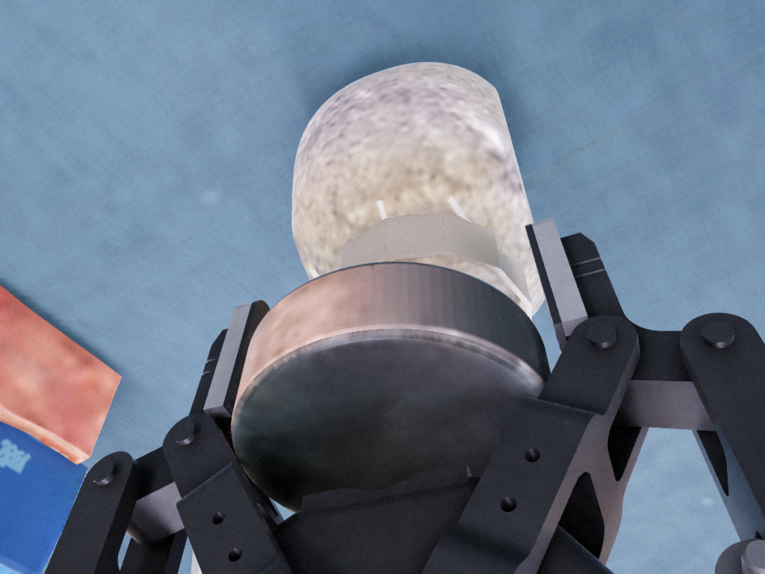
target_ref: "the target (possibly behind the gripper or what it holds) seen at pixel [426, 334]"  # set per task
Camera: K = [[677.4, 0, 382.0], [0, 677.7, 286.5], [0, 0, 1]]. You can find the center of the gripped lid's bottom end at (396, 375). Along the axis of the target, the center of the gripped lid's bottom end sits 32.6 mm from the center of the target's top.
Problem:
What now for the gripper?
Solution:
Move the gripped lid 7.7 mm right and 19.4 mm away from the camera. Then push it straight on.
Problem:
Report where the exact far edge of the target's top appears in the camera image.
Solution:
(426, 403)
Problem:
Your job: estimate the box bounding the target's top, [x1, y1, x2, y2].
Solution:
[321, 250, 532, 403]
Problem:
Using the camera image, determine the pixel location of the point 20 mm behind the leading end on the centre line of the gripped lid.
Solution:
(395, 450)
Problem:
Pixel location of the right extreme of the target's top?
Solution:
(533, 333)
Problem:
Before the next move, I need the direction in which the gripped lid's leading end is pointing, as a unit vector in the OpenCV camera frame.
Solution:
[0.02, -0.64, 0.77]
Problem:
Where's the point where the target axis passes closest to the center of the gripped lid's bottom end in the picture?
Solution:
(430, 430)
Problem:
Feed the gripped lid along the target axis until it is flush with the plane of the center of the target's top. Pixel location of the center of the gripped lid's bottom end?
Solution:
(397, 281)
